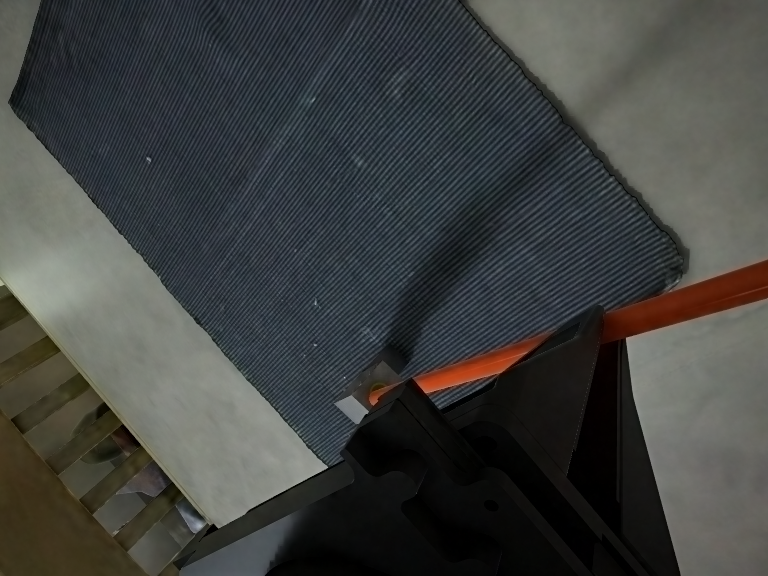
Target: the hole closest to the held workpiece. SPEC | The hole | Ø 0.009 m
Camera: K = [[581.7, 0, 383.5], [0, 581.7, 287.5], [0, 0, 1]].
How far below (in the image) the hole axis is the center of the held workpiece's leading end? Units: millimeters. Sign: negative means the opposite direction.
3.3
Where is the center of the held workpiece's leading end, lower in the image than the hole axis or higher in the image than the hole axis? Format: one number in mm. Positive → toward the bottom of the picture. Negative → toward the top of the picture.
3.3
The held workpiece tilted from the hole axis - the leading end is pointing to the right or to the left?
left
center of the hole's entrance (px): x=379, y=393
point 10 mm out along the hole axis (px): x=384, y=391
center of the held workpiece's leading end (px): x=376, y=398
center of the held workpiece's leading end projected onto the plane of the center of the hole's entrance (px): x=374, y=399
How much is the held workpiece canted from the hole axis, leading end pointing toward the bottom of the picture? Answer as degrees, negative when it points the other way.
4
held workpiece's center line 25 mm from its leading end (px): x=398, y=391
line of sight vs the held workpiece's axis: 27°
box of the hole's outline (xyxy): [371, 384, 387, 401]
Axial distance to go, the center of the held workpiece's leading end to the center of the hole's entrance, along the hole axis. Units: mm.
Hard to tell when looking along the axis: probably 0 to 19 mm. A side view would help.
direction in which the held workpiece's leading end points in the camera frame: [-0.45, 0.29, 0.84]
